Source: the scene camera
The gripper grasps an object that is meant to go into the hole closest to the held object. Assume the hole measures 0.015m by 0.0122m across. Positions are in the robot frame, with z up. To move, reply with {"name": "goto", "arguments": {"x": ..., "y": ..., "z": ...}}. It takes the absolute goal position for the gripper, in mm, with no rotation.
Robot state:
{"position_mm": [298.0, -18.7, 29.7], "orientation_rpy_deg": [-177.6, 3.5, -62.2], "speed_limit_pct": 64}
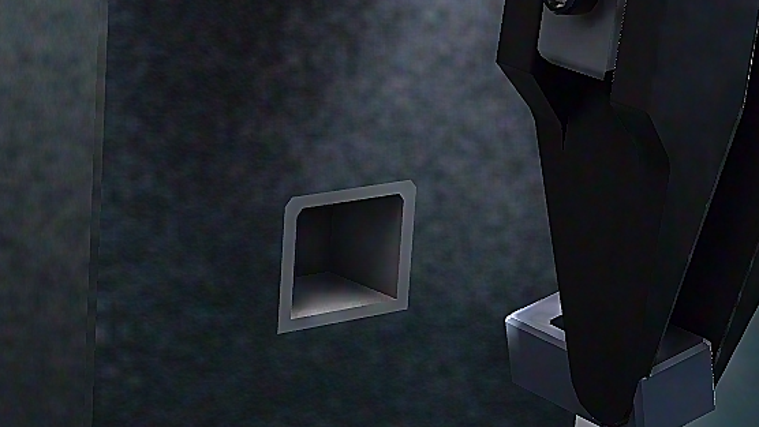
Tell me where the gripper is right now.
[298.0, -18.7, 29.7]
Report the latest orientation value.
[-177.6, 3.5, -62.2]
